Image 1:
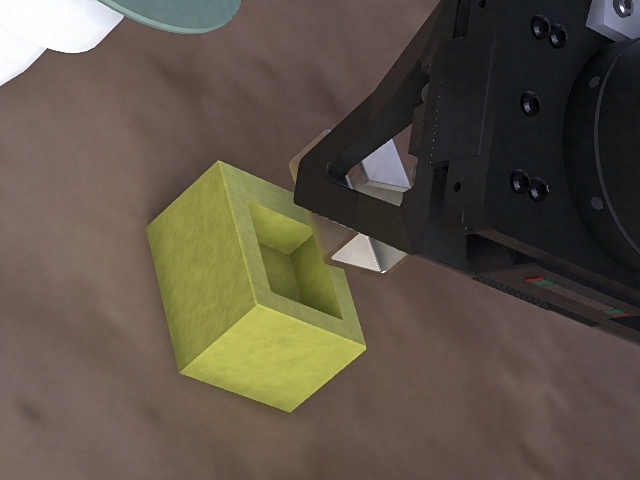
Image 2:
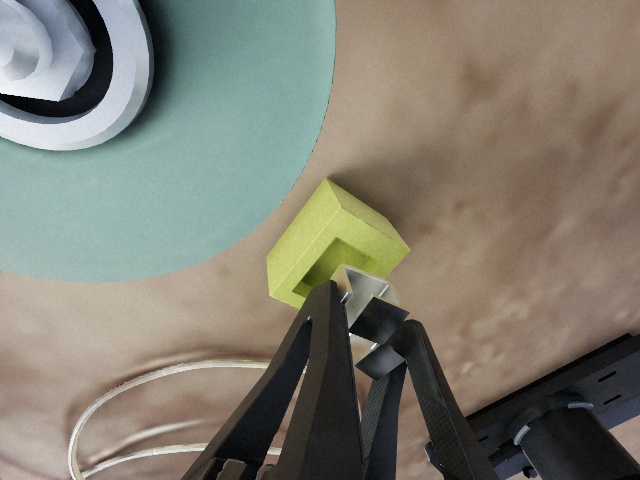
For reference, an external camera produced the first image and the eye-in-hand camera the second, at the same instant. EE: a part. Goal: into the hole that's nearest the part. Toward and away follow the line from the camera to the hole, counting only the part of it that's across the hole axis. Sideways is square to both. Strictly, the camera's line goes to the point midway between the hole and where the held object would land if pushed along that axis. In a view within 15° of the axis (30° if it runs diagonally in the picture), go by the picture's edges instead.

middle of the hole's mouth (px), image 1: (294, 259)
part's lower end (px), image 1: (333, 223)
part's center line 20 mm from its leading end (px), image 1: (382, 181)
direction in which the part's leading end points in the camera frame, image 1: [-0.66, 0.56, 0.51]
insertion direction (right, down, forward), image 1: [-0.66, 0.58, 0.48]
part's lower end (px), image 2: (344, 300)
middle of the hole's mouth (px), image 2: (336, 277)
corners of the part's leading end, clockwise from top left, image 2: (339, 261), (390, 281), (349, 334), (300, 319)
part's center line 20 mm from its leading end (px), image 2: (356, 337)
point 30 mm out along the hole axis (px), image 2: (354, 324)
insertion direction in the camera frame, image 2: [-0.18, -0.50, 0.85]
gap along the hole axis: 16.5 mm
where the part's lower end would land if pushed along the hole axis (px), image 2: (336, 276)
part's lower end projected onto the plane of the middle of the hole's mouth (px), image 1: (293, 258)
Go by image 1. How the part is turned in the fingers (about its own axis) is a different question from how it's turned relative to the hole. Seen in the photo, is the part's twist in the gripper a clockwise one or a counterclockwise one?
It's a counterclockwise twist.
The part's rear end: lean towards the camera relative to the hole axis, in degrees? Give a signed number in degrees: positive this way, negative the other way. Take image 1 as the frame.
+2
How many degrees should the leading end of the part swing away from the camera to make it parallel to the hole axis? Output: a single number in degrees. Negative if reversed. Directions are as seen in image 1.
-2
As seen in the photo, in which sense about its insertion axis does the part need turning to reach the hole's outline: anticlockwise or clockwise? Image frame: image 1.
clockwise
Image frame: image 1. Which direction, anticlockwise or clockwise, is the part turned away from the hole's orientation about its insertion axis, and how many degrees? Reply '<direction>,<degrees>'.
anticlockwise,8
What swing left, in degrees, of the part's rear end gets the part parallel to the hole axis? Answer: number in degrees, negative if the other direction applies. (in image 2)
-2
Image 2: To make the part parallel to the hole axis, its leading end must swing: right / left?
left
